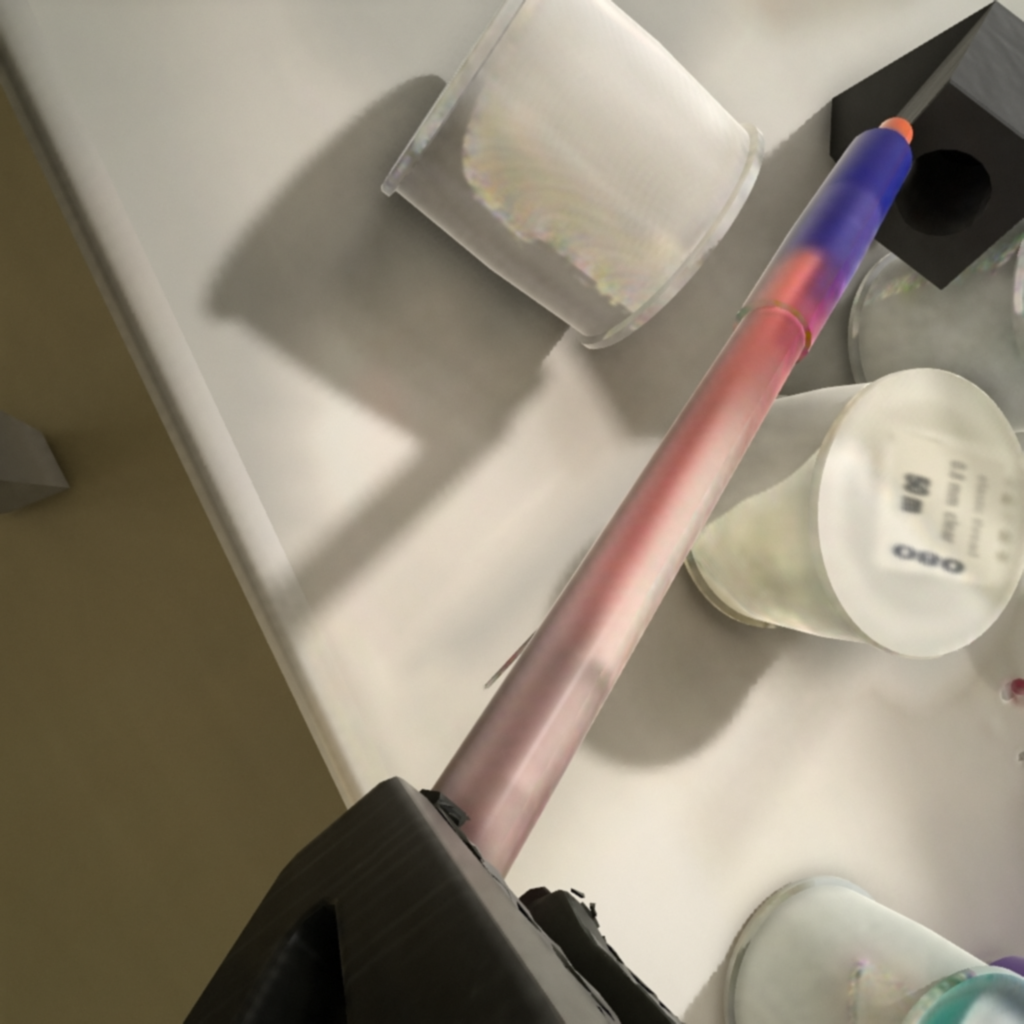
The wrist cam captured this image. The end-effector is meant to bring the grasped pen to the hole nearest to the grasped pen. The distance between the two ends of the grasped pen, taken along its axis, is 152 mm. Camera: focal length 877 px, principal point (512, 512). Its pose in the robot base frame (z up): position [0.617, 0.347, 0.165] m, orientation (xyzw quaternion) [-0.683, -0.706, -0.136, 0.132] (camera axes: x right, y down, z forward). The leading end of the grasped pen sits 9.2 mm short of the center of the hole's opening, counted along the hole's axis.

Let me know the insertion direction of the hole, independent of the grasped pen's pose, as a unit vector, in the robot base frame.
[-0.67, 0.66, -0.35]
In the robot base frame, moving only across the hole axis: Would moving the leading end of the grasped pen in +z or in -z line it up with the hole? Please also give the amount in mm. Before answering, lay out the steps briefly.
Move right ≈ 11.5 mm, along [0.44, 0.73, 0.52]
Move away from the camera ≈ 11.1 mm, along [0.60, 0.19, -0.78]
z: 11.5 × 0.52 + 11.1 × -0.78 = -2.7 mm
Answer: -z, 2.7 mm
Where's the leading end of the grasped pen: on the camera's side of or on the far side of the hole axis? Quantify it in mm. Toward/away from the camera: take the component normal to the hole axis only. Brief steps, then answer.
Leading end at (896, 131), hole at (941, 194)
Gap along the axis ≈ 9.2 mm
Pushed straight in, it lands at (910, 109)
Its miss has a component of 67.3 px towards the camera
Scale that way ≈ 6.08 px/mm
Offset = 67.3 / 6.08 = 11.1 mm
Answer: camera's side, 11.1 mm
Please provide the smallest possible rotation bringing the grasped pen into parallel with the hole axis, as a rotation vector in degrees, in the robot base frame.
[0, 0, 0]
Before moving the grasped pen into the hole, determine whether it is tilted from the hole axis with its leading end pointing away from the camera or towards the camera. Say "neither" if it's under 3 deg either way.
neither
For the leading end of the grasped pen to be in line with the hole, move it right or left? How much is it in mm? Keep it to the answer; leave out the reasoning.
right, 11.5 mm
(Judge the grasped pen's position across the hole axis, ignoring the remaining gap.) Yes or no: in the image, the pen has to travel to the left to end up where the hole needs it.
No
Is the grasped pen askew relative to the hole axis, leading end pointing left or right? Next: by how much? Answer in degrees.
0 deg
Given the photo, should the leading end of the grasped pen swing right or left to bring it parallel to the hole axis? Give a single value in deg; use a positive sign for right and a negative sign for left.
0
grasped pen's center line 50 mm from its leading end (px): (804, 282)
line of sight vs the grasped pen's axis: 23 deg
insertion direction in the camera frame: [0.50, -0.65, 0.57]
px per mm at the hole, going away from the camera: 5.8
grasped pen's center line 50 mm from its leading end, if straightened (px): (802, 284)
